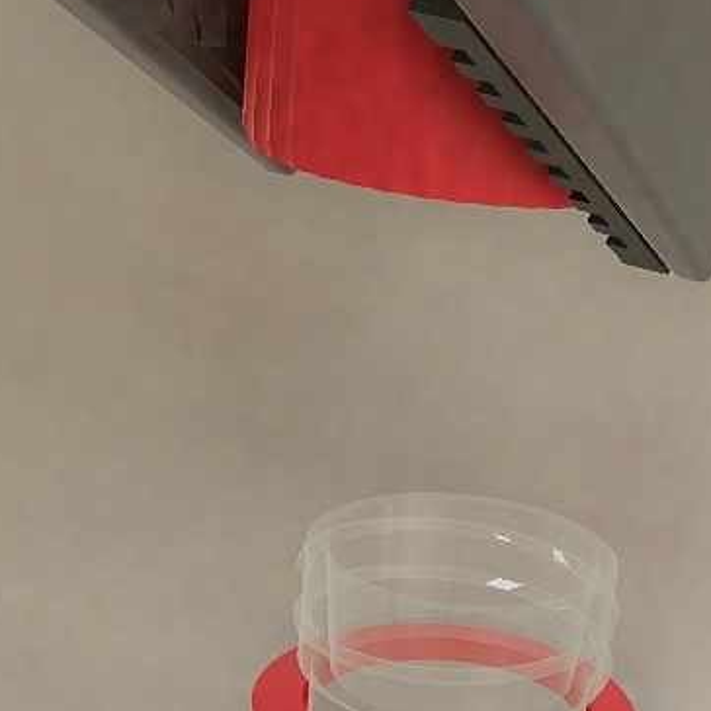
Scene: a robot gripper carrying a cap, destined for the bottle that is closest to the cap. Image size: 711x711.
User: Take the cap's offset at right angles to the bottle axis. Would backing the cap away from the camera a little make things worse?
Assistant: Yes
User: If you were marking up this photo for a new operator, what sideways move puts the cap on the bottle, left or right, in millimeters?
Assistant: Right, 4.5 mm
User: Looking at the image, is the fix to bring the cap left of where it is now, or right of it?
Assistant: The fix is to bring it right.
